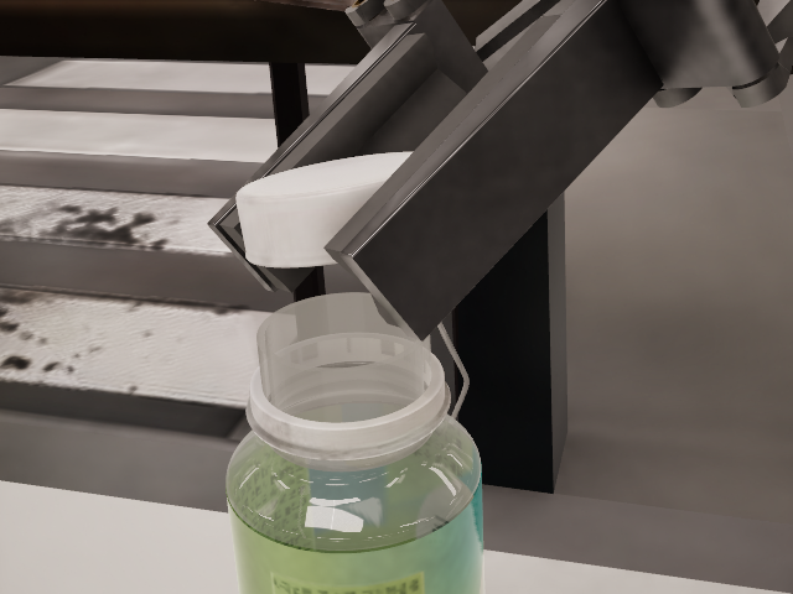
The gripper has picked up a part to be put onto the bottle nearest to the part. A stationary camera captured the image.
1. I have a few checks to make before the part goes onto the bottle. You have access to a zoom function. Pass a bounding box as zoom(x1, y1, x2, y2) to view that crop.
zoom(200, 90, 520, 410)
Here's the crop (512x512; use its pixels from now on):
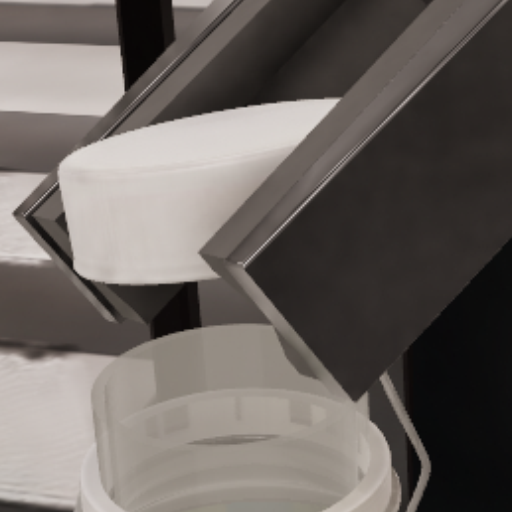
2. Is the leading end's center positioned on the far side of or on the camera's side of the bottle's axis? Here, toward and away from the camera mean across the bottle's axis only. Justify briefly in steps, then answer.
Leading end at (240, 235), bottle at (229, 383)
Gap along the axis ≈ 19.1 mm
Pushed straight on, it lands at (250, 376)
Its miss has a component of 4.8 px away from the camera
Scale that way ≈ 3.61 px/mm
Offset = 4.8 / 3.61 = 1.3 mm
Final answer: Far side
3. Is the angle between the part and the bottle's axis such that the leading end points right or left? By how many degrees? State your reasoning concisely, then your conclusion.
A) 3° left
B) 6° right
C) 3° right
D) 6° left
Leading end at (240, 235)
10 mm back along its center line: (225, 154)
If it were straight, that would be at (234, 157)
The difference has a component of 9.1 px left
At about 8.42 px/mm, that's 9.1 / 8.42 = 1.1 mm
Its top leans asin(1.1 / 10) = 6° that way, so its leading end points right
Final answer: B
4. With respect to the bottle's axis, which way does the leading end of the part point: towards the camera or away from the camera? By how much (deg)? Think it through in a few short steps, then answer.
If it were straight, the part would be seen about 68° from end-on
It's seen about 78° from end-on
Its top leans 78 - 68 = 10° away from the camera, so its leading end points towards the camera
Final answer: 10° towards
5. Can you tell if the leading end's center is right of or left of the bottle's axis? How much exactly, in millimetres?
2.6 mm right
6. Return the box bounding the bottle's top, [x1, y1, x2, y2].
[90, 323, 367, 452]
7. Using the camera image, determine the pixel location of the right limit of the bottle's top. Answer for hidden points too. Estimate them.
(368, 372)
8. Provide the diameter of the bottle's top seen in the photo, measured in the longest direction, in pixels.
278
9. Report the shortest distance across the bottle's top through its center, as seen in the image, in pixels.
127
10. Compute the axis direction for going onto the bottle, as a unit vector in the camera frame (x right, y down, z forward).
[0.04, 0.90, 0.43]
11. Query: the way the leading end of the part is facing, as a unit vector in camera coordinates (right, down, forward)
[0.16, 0.95, 0.27]
